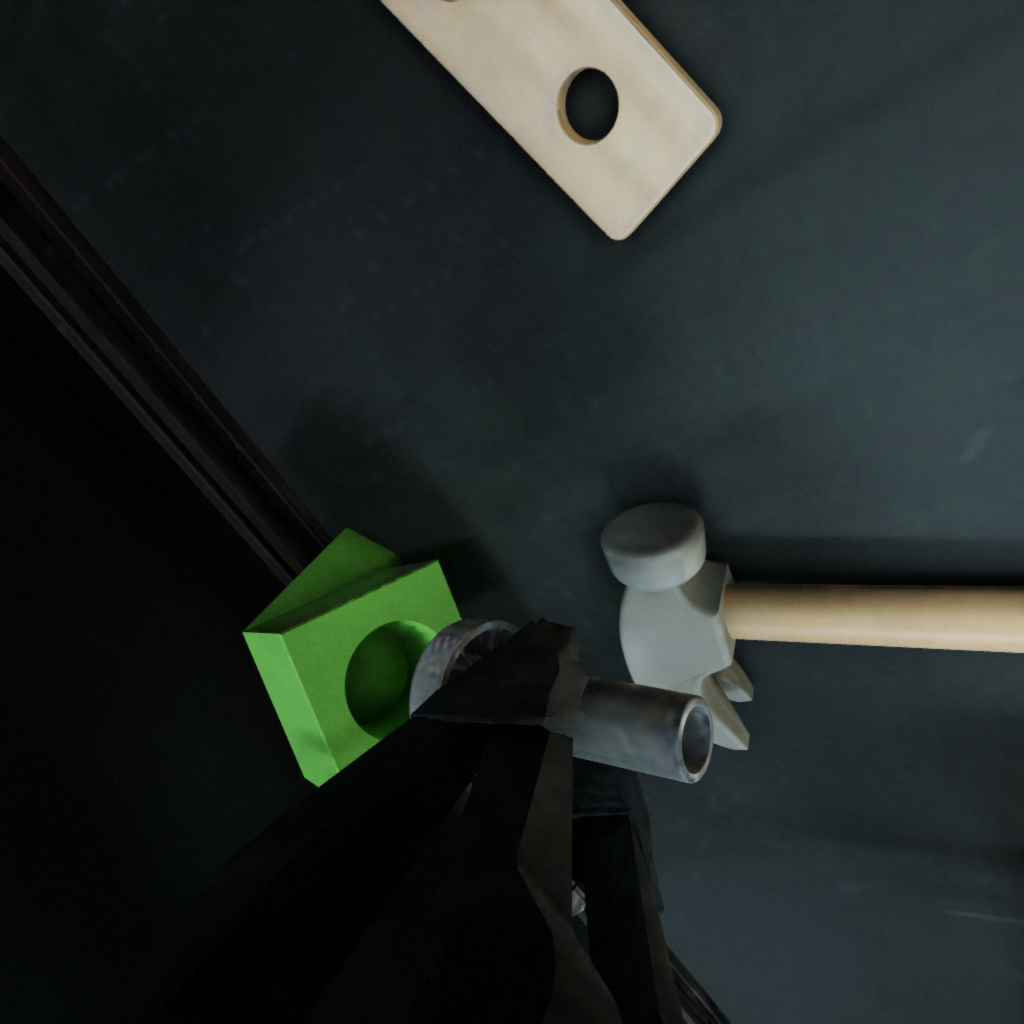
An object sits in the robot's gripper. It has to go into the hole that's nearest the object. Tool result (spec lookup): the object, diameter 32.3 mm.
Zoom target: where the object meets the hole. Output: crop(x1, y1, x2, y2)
crop(90, 414, 700, 1024)
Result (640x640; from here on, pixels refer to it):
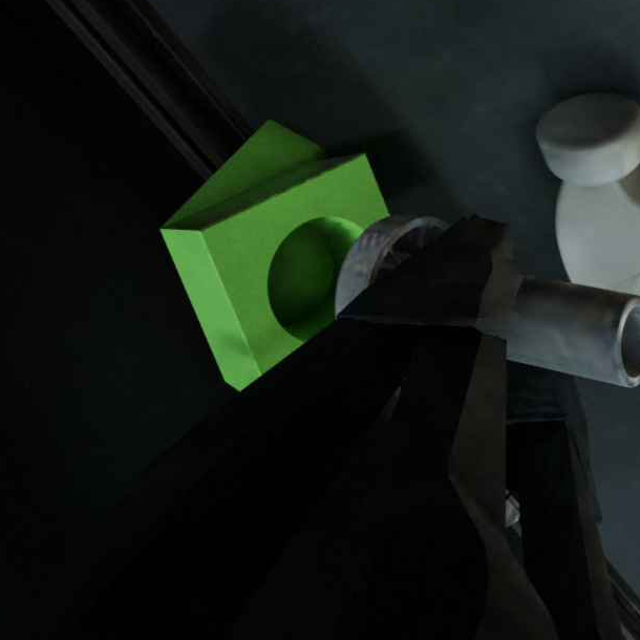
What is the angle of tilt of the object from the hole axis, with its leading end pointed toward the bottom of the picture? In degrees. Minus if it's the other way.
-1
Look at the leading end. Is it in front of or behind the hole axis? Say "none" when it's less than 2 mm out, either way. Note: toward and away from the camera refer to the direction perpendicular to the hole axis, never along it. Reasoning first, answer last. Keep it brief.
Leading end at (389, 289), hole at (327, 279)
Gap along the axis ≈ 48.8 mm
Pushed straight in, it lands at (301, 274)
Its miss has a component of 26.9 px toward the viewer
Scale that way ≈ 3.33 px/mm
Offset = 26.9 / 3.33 = 8.1 mm
So: in front
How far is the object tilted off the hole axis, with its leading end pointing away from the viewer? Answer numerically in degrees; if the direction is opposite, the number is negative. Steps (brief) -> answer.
If it were straight, the object would be seen about 30° from end-on
It's seen about 45° from end-on
Its tail end leans 45 - 30 = 15° away from the viewer, so its leading end points toward the viewer
So: -15
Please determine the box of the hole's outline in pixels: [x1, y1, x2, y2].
[267, 216, 381, 344]
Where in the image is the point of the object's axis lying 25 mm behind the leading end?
(482, 308)
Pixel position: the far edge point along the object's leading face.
(437, 297)
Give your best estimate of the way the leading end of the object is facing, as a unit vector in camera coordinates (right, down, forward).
[-0.75, 0.04, 0.66]
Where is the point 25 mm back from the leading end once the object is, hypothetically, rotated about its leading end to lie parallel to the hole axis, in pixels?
(457, 301)
